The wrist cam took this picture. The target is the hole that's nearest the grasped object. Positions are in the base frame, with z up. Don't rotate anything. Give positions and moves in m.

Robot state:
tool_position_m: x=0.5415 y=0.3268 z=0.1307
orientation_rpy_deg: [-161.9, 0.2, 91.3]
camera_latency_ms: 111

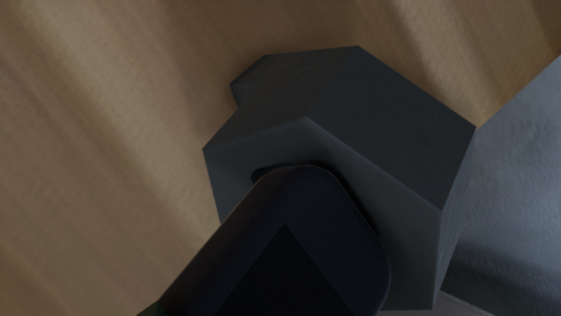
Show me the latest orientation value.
[-161.9, 0.2, 91.3]
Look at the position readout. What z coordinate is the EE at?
0.1307 m
